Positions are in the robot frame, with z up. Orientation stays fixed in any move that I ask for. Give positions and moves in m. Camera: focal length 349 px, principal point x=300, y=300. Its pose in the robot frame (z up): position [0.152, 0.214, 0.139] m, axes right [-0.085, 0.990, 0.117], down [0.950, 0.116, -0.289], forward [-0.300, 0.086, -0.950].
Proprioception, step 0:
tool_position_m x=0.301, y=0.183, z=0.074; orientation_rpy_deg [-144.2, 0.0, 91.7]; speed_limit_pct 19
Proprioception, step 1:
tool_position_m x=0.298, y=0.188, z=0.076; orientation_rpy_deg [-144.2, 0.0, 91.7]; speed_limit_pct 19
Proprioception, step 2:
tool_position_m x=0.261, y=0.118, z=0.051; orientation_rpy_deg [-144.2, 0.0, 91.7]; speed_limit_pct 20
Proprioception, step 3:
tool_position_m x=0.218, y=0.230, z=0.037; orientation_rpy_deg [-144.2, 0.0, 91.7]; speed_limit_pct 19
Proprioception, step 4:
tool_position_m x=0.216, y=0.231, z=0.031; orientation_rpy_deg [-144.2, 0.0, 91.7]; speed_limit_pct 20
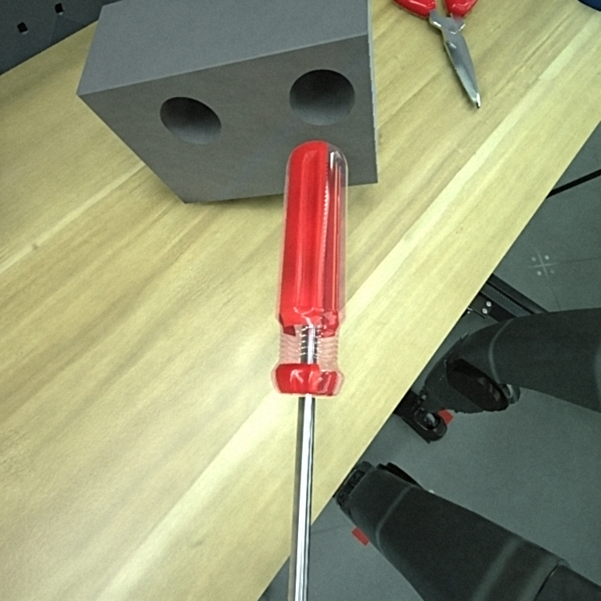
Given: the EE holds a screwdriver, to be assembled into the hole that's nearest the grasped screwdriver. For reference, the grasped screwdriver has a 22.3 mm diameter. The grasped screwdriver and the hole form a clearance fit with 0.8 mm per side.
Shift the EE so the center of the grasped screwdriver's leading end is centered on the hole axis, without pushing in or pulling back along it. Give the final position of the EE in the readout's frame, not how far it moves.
x=0.216, y=0.231, z=0.038
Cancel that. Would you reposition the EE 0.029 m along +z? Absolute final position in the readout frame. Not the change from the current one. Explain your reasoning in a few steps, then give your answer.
Now at x=0.216, y=0.231, z=0.031
Move by x=0.000, y=0.000, z=0.029
x: 0.216 + 0.000 = 0.216
y: 0.231 + 0.000 = 0.231
z: 0.031 + 0.029 = 0.060
Final answer: x=0.216, y=0.231, z=0.060
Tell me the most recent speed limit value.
20%
